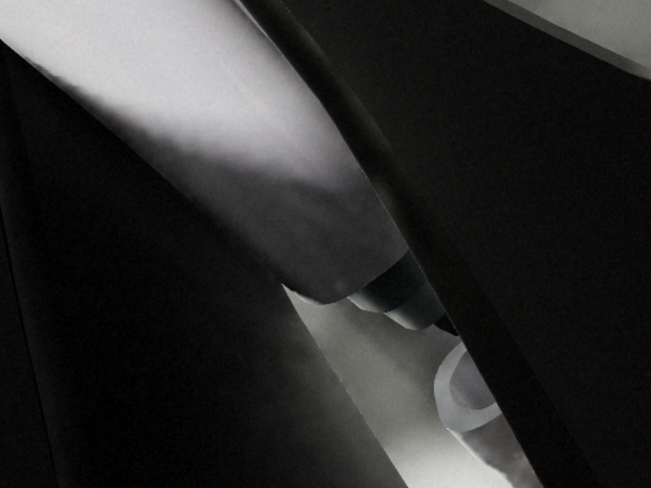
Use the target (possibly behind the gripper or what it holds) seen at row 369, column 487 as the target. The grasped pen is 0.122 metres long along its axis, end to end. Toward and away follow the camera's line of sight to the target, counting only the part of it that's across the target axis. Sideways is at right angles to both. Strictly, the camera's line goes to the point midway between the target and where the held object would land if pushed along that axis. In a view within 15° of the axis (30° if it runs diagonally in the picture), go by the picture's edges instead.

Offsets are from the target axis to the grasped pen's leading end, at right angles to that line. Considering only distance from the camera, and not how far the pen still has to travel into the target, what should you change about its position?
Move it farther from the camera
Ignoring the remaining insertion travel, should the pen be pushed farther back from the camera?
Yes.
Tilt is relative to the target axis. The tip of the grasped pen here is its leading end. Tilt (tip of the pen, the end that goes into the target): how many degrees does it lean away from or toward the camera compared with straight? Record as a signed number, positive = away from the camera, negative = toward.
15°
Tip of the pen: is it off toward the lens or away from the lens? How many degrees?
Away from the lens, 15°
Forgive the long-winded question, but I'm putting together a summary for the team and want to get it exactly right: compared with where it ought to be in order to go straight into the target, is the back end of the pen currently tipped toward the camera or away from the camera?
Toward
